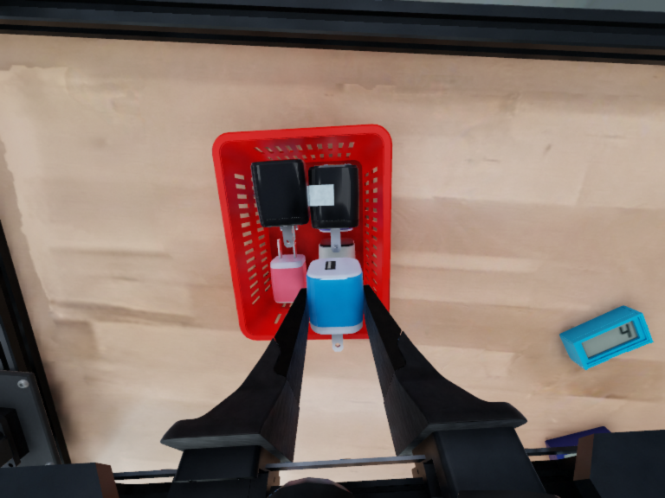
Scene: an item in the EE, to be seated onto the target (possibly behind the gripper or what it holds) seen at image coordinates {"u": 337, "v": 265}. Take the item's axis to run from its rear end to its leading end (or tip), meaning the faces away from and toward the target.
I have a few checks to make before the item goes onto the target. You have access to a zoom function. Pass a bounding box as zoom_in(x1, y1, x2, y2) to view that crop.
zoom_in(290, 220, 400, 330)
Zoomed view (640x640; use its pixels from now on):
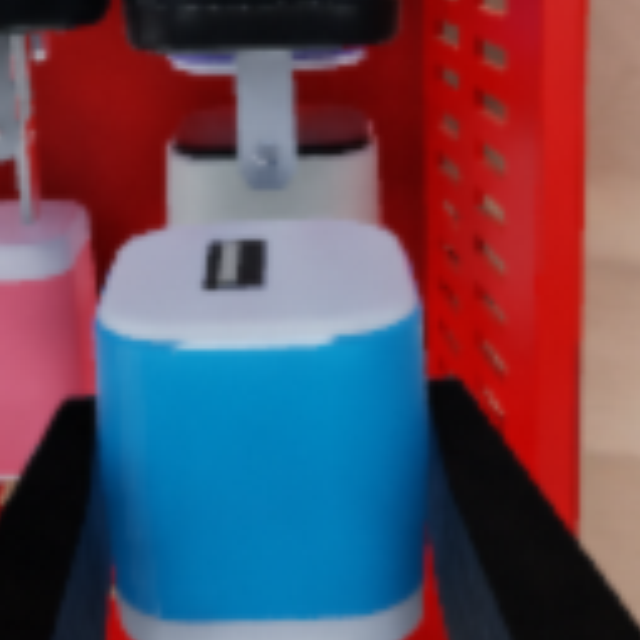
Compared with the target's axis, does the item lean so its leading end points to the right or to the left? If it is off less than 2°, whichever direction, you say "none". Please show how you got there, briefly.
Leading end at [265, 359]
30 mm back along its center line: [263, 504]
If it were straight, that would be at [257, 488]
The difference has a component of 6.8 px to the right
At about 11.36 px/mm, that's 6.8 / 11.36 = 0.6 mm
Its rear end leans asin(0.6 / 30) = 1° that way, so its leading end points to the left
Answer: none
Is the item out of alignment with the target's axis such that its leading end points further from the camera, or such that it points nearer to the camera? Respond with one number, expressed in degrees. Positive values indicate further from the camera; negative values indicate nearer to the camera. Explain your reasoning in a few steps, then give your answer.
If it were straight, the item would be seen about 22° from end-on
It's seen about 25° from end-on
Its rear end leans 25 - 22 = 3° further from the camera, so its leading end points nearer to the camera
Answer: -3
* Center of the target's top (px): [274, 266]
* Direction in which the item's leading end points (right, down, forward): [0.02, -0.30, 0.95]
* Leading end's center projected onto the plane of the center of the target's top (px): [271, 264]
